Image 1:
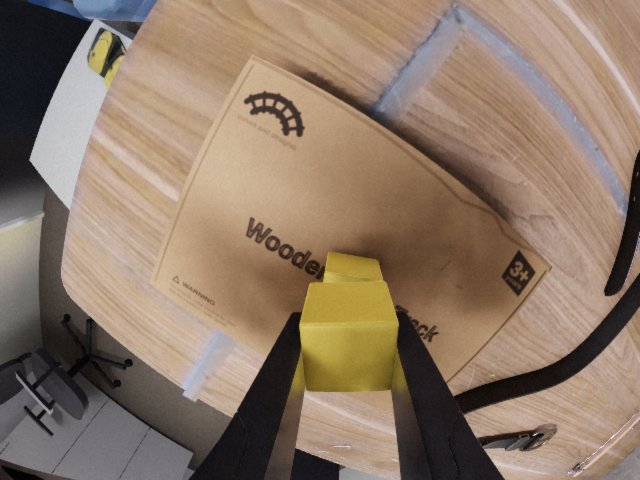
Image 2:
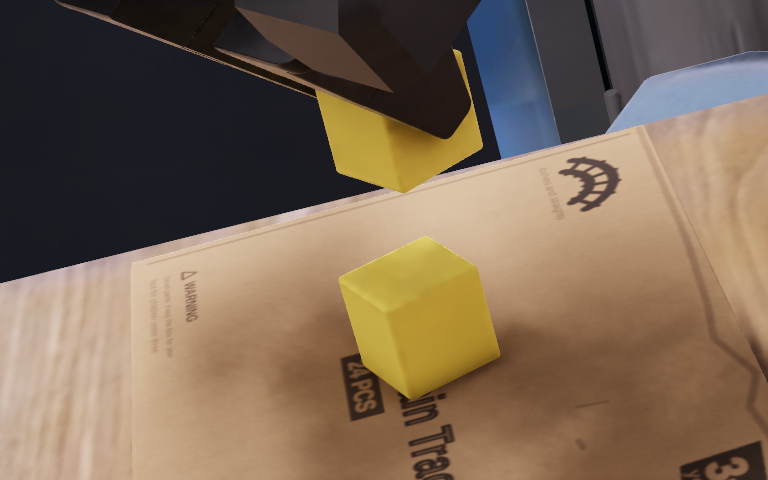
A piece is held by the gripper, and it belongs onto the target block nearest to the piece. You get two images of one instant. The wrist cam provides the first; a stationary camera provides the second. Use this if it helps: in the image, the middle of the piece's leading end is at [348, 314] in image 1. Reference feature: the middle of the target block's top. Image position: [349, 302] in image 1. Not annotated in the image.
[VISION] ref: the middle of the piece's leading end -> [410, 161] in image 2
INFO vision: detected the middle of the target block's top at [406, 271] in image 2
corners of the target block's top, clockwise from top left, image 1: [324, 271], [384, 281], [370, 330], [315, 321]
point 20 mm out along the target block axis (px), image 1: [349, 329]
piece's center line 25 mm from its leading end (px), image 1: [348, 361]
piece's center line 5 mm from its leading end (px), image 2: [405, 142]
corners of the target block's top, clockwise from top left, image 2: [335, 276], [427, 233], [478, 265], [384, 310]
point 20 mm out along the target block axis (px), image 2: [385, 196]
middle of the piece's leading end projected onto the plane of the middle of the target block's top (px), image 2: [435, 252]
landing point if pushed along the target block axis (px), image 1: [347, 282]
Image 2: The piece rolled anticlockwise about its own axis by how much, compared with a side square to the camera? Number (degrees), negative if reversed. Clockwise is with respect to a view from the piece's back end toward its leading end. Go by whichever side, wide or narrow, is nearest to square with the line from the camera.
34
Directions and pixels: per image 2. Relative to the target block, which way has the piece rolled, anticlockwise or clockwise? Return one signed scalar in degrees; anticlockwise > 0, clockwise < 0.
12
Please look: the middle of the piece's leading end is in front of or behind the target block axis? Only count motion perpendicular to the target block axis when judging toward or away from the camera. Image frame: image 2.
behind
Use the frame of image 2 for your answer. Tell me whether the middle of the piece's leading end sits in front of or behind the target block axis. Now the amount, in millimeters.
behind, 5.7 mm
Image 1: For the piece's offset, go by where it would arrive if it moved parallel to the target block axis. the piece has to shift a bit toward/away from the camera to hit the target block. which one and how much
away, 9.6 mm
